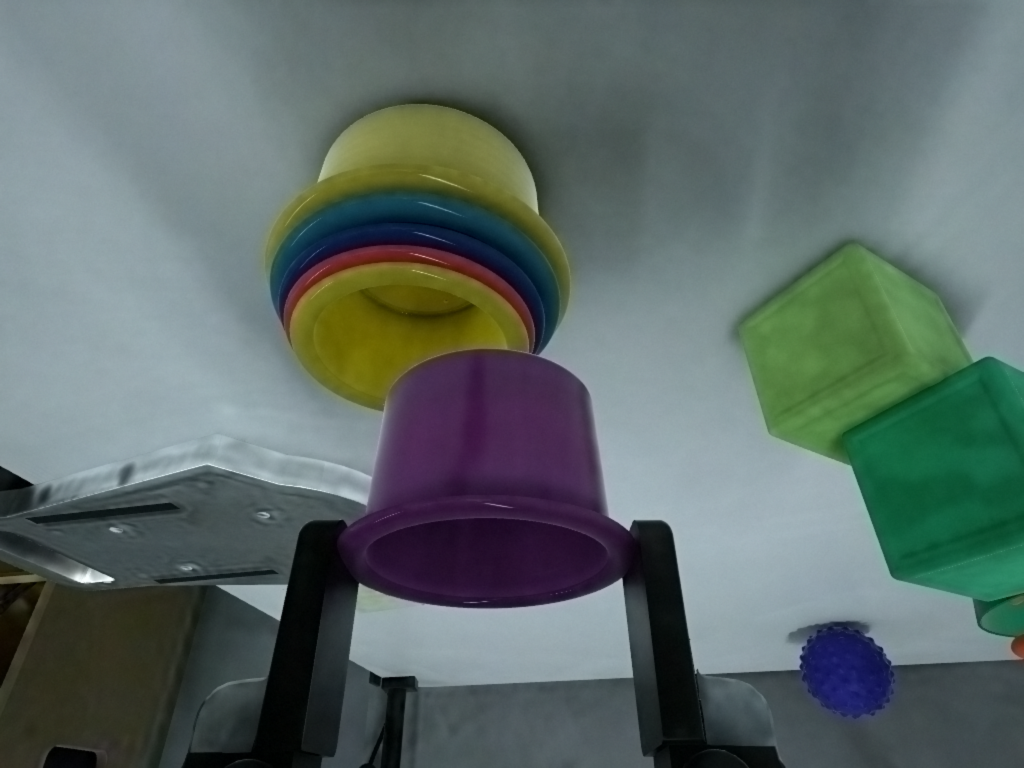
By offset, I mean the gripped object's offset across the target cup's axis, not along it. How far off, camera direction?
16 mm too close to the camera.
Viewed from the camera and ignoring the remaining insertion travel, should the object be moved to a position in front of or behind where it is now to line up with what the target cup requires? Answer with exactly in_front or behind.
behind
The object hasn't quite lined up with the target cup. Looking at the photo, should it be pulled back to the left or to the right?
It should be pulled back to the left.
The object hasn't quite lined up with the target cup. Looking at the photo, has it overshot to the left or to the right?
It has overshot to the right.
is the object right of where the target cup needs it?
yes
